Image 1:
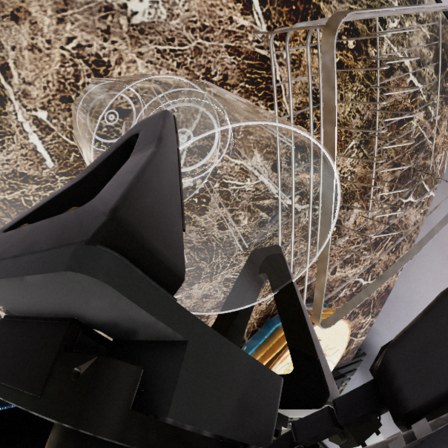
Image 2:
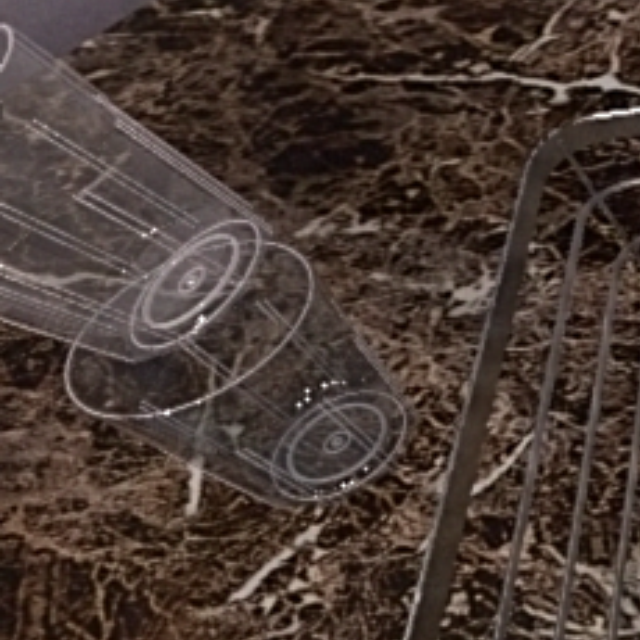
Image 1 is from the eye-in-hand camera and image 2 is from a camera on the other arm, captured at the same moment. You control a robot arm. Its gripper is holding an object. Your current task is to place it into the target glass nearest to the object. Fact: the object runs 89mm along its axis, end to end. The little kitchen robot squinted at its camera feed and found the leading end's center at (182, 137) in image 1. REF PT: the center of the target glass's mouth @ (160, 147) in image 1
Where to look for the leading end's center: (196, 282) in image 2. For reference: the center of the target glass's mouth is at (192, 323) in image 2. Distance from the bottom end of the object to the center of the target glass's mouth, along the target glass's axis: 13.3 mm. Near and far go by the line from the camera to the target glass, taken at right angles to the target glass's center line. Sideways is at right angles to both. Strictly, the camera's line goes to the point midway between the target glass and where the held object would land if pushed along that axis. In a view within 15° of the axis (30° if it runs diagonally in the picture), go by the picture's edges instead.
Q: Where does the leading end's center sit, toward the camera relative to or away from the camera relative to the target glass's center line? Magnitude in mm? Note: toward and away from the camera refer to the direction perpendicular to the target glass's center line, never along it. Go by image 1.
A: away, 1 mm
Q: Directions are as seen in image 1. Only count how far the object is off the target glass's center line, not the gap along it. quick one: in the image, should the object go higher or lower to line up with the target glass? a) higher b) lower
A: b
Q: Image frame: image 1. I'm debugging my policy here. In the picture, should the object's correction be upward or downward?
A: Downward
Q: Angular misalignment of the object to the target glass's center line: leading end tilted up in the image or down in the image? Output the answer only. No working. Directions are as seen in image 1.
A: up
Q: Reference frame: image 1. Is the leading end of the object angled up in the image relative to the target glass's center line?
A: yes
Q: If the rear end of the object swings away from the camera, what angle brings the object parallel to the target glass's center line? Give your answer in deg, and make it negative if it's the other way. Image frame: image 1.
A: 9.6
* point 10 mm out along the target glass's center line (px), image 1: (168, 152)
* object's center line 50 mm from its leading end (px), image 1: (208, 180)
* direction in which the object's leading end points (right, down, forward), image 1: [-0.18, -0.43, 0.88]
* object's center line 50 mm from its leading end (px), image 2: (40, 203)
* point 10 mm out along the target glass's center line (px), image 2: (172, 307)
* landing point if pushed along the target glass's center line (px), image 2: (222, 304)
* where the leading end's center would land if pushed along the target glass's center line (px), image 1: (171, 131)
